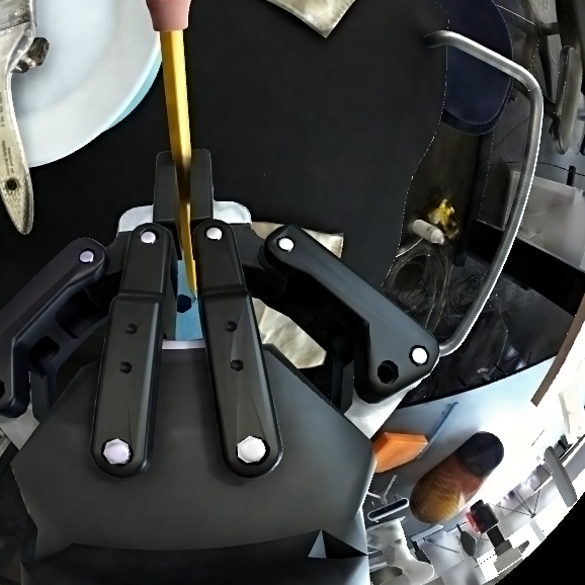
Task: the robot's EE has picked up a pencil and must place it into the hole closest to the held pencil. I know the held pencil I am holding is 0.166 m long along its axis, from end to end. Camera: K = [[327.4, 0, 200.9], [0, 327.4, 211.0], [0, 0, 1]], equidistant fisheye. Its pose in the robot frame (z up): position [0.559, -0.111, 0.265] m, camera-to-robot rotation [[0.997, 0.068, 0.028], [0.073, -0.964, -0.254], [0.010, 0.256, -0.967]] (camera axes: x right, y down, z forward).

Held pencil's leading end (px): (195, 298)
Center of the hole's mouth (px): (181, 303)
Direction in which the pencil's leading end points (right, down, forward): [0.04, 0.75, 0.66]
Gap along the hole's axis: 0.4 mm
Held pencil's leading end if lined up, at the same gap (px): (181, 303)
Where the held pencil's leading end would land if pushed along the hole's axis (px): (195, 298)
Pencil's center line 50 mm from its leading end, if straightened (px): (188, 249)
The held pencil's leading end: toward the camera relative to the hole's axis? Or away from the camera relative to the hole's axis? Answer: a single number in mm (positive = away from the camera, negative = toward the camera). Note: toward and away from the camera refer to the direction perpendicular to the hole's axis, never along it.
+1.2
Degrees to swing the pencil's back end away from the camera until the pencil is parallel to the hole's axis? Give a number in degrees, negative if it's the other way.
-7
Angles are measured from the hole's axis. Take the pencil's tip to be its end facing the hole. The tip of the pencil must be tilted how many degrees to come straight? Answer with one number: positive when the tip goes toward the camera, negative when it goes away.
-7°
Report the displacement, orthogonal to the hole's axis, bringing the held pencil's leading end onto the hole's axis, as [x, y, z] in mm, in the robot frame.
[-8.0, -2.5, 2.0]
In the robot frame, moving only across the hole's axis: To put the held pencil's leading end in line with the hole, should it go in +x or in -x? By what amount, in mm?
-x, 8.0 mm
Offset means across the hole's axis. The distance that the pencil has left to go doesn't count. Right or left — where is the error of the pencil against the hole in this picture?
Right
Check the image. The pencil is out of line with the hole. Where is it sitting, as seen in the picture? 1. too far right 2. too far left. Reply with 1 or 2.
1
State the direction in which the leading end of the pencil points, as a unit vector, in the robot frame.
[0.11, -0.89, -0.45]
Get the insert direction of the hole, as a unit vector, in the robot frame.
[0.12, -0.82, -0.55]
